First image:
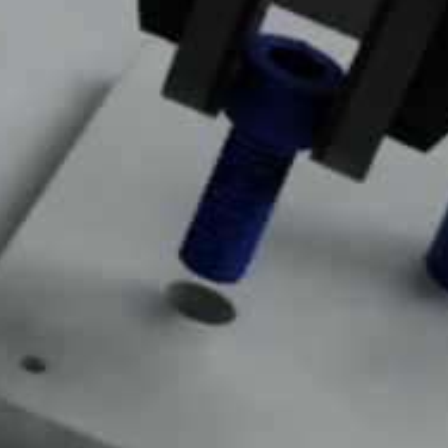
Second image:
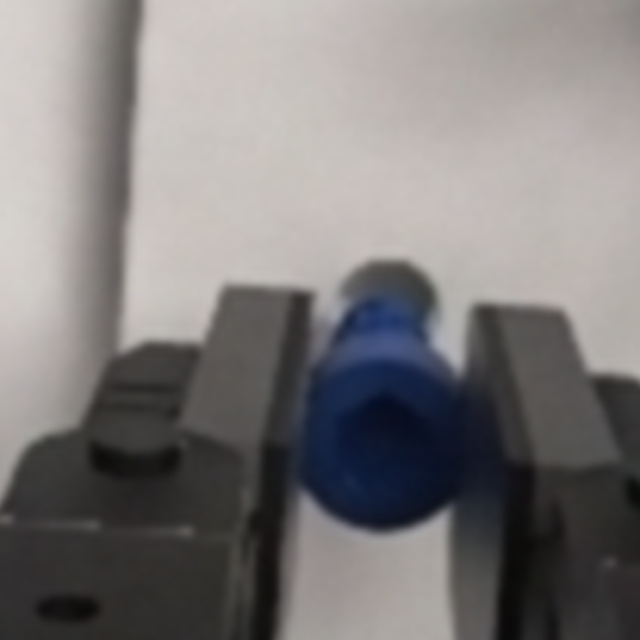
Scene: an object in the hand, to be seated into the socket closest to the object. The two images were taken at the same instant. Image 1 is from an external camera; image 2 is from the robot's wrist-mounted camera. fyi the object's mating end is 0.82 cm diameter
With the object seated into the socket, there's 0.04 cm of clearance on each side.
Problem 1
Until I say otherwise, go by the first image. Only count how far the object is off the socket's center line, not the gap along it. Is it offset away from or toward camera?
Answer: Toward
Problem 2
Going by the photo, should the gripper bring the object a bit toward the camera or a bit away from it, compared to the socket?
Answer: A bit away from the camera, 1.6 mm.
